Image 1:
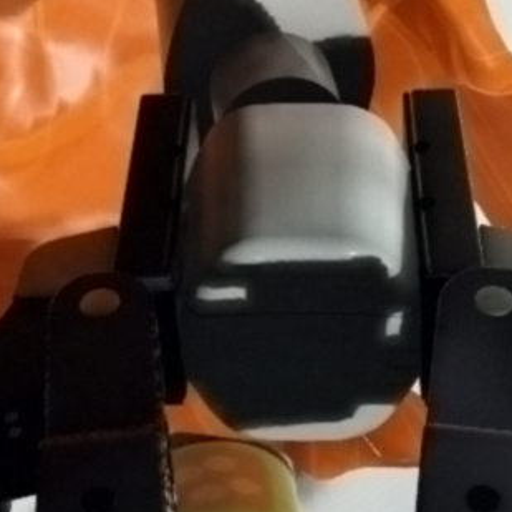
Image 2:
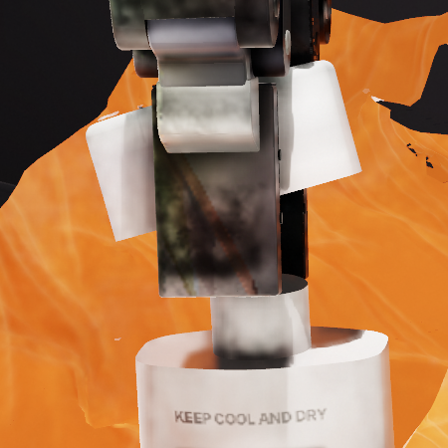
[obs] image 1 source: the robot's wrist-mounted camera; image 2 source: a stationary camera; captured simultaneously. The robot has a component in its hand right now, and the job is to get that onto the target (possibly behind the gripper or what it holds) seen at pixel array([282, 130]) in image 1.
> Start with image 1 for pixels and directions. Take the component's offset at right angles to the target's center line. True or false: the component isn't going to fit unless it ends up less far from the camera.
True

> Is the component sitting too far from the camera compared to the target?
Yes

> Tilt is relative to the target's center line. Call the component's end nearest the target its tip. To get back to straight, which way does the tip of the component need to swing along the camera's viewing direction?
Away from the camera

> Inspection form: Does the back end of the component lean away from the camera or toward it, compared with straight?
The back end leans 13° away from the camera.

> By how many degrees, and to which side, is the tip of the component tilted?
11° to the right

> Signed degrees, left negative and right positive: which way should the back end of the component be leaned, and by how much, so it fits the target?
+11°
